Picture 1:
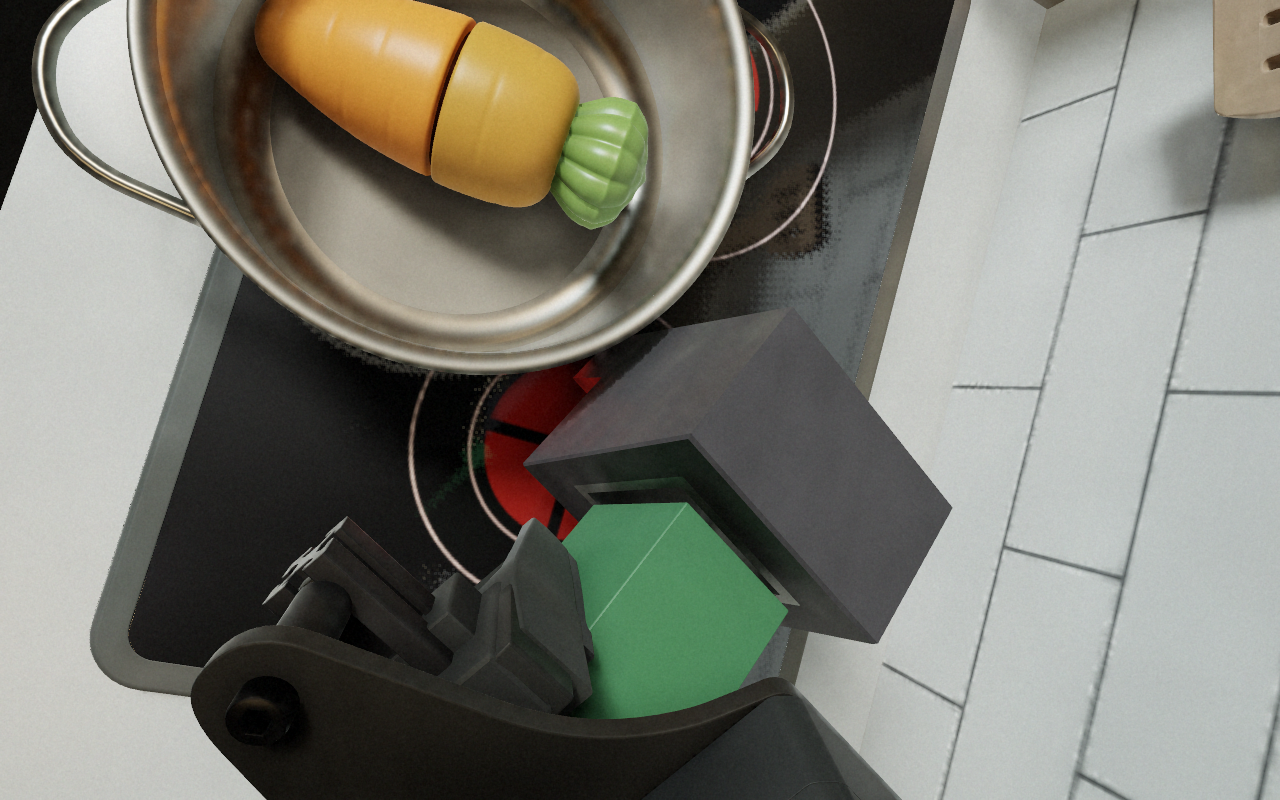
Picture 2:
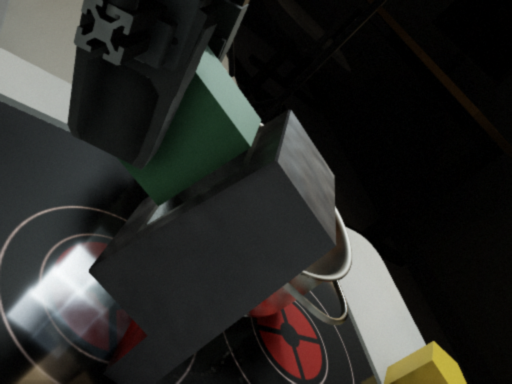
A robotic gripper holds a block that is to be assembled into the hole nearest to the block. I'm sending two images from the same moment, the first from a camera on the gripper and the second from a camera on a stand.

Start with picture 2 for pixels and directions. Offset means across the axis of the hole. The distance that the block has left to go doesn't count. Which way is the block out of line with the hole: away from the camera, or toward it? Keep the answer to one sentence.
It is out of line toward the camera.

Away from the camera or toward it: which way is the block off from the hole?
toward

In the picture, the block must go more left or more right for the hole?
More left

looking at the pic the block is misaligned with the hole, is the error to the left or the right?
to the right

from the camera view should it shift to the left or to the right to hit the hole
to the left
